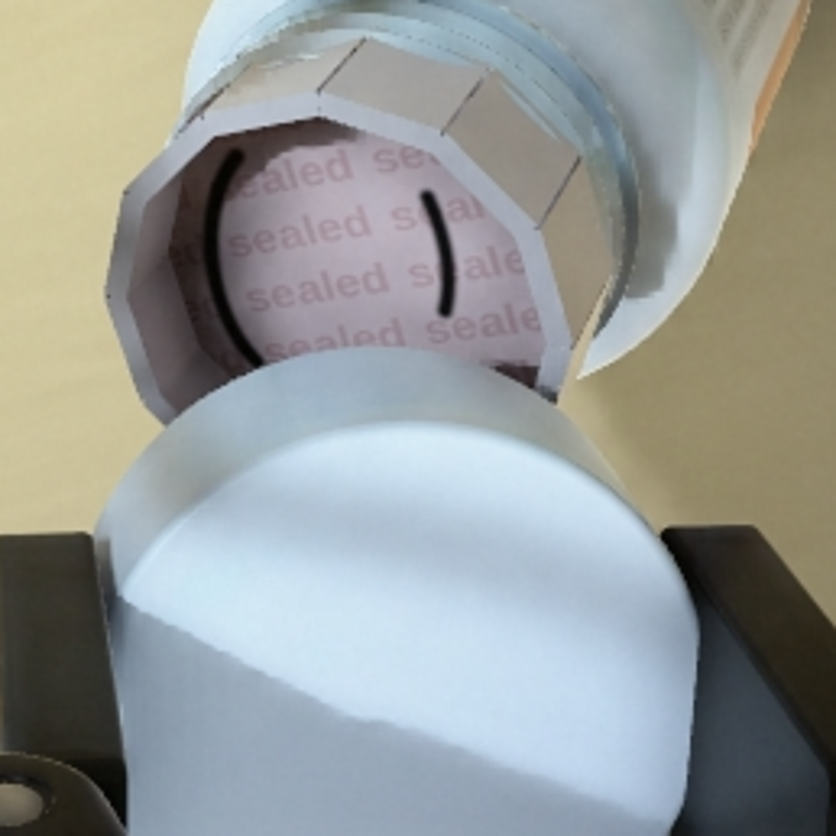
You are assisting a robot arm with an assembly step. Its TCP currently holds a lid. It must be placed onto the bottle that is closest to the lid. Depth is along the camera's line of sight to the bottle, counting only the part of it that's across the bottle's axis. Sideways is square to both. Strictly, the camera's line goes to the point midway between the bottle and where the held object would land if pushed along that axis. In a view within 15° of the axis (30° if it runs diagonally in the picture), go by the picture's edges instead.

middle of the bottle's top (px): (328,320)
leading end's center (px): (362,618)
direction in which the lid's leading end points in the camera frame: [-0.02, -0.27, 0.96]
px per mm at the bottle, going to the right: 12.8
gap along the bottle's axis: 11.2 mm
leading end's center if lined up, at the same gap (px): (281,386)
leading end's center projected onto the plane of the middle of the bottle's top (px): (403,543)

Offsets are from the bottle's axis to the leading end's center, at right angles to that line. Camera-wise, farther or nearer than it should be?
Farther

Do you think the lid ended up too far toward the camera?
No

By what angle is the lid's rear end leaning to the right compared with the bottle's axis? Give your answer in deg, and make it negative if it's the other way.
18

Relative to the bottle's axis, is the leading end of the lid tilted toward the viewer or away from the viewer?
away

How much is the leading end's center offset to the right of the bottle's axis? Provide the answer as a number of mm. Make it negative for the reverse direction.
14.3

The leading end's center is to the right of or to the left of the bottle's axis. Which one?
right
